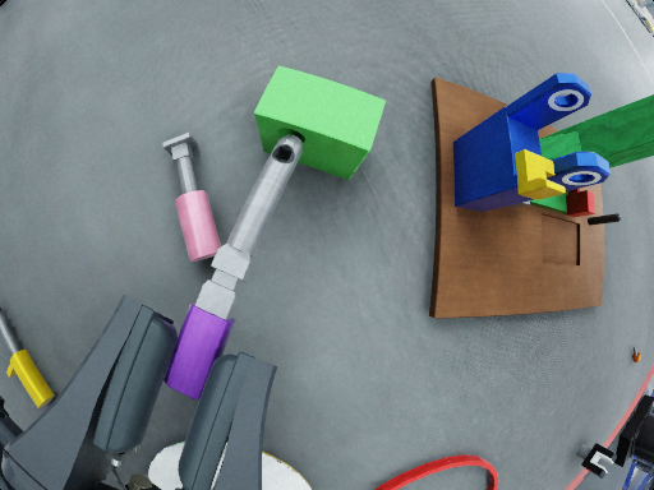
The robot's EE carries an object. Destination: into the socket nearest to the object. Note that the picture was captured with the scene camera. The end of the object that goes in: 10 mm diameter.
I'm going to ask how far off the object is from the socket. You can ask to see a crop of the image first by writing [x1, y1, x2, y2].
[240, 90, 370, 220]
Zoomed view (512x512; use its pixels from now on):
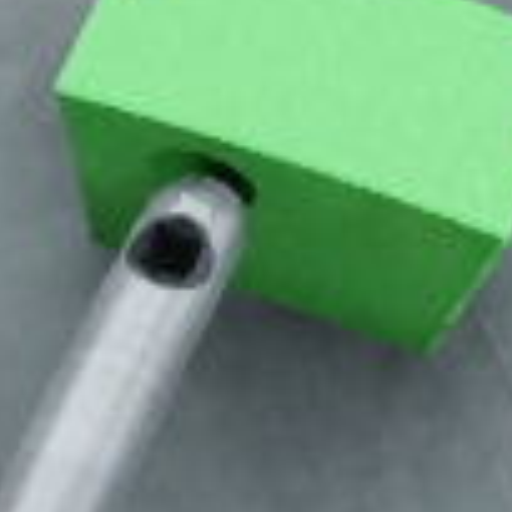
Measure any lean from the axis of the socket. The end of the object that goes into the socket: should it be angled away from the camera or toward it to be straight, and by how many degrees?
Toward the camera, 8°
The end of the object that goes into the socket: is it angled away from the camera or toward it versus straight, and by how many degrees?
Away from the camera, 8°
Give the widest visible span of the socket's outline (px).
113 px
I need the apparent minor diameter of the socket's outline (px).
46 px
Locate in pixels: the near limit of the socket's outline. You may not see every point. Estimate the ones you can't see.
(211,156)
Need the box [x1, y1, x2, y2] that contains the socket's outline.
[148, 149, 255, 207]
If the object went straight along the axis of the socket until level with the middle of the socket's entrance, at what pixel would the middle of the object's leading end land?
(217,180)
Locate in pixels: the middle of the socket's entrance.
(202,179)
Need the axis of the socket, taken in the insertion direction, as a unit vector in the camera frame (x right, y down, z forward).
[0.31, -0.95, 0.09]
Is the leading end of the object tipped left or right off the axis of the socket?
right
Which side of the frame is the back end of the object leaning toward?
Left
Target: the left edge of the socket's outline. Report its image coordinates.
(149,159)
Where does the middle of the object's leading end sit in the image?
(211,196)
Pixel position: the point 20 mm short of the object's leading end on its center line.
(121,371)
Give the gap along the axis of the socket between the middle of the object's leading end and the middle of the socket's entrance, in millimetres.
1.8 mm
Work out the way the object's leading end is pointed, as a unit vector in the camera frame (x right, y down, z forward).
[0.35, -0.90, 0.24]
